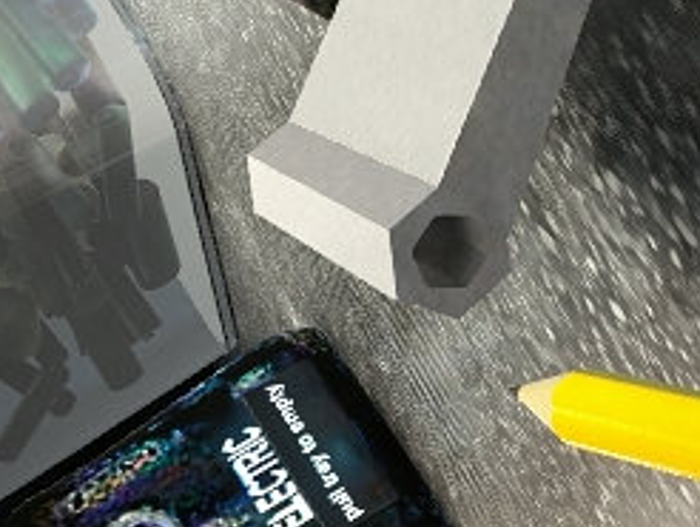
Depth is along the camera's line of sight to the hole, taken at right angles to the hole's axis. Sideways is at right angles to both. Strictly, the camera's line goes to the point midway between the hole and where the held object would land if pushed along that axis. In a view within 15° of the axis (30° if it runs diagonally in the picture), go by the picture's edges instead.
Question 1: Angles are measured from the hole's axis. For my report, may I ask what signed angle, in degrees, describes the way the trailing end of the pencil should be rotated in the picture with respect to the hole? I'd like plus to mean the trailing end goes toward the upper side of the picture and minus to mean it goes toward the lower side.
-9.3°

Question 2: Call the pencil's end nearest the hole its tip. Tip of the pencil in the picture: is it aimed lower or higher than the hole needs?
lower

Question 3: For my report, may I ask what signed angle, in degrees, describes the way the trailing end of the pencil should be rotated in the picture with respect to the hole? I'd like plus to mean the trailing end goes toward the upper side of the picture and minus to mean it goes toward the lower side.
-9.3°

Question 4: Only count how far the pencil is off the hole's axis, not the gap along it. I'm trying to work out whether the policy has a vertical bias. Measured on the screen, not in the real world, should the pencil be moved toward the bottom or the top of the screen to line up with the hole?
Top

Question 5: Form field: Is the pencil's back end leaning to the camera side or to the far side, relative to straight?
The back end leans 2.4° to the far side.
